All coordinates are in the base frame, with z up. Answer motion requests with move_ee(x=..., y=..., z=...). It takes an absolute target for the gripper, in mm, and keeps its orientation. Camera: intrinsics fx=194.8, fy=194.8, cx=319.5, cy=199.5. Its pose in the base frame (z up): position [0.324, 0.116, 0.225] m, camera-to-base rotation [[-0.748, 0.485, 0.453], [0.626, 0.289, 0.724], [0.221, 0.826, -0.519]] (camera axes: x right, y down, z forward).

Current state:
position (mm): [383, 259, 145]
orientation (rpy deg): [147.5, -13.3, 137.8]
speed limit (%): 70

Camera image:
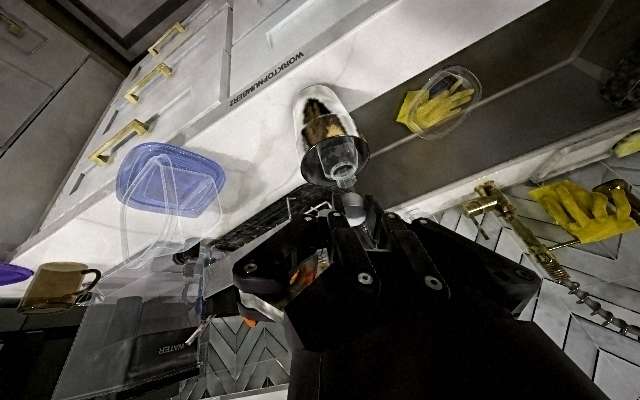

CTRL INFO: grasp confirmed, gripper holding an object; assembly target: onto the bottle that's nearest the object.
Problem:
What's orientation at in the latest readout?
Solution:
[147.5, -13.3, 137.8]

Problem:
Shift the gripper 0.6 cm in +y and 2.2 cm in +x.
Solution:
move_ee(x=405, y=265, z=145)
